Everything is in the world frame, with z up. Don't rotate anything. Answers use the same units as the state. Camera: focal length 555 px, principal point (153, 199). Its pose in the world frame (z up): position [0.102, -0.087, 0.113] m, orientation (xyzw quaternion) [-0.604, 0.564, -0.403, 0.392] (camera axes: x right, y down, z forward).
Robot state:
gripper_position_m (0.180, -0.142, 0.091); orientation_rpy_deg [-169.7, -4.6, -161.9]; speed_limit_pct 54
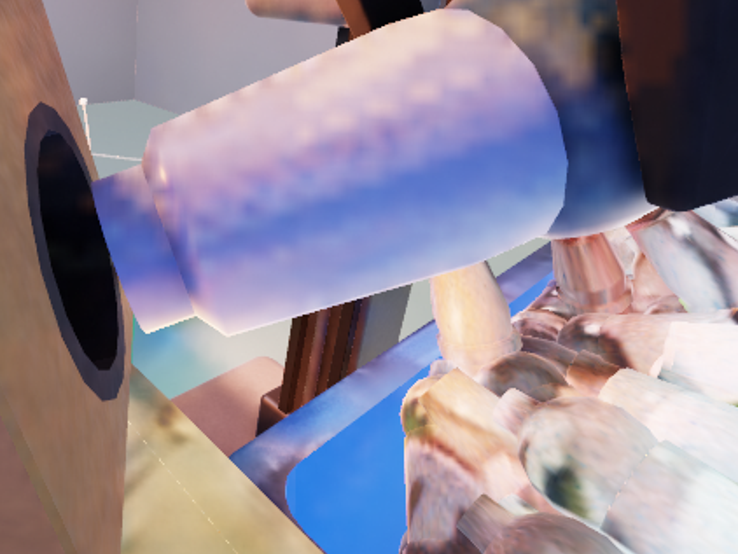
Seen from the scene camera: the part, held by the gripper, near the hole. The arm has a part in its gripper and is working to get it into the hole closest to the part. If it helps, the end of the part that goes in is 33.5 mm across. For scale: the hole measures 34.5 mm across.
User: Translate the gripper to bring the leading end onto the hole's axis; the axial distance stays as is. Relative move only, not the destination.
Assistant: (0.003, 0.001, 0.001)

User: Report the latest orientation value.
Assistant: [-169.7, -4.6, -161.9]
